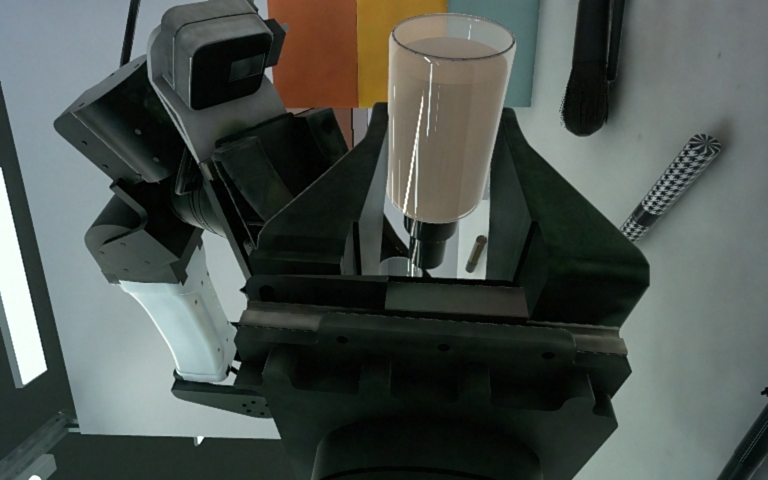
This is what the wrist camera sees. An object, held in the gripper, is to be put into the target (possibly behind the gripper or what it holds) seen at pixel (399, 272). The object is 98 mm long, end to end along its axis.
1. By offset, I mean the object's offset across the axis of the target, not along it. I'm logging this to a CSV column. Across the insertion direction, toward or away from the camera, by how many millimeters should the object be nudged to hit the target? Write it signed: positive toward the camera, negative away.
-6

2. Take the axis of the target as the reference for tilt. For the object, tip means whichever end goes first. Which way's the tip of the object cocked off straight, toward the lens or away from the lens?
Away

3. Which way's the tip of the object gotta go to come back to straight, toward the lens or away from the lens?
Toward

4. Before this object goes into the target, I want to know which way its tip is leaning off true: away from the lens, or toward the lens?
Away from the lens

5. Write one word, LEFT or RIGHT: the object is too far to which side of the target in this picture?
RIGHT

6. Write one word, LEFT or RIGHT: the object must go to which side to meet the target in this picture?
LEFT
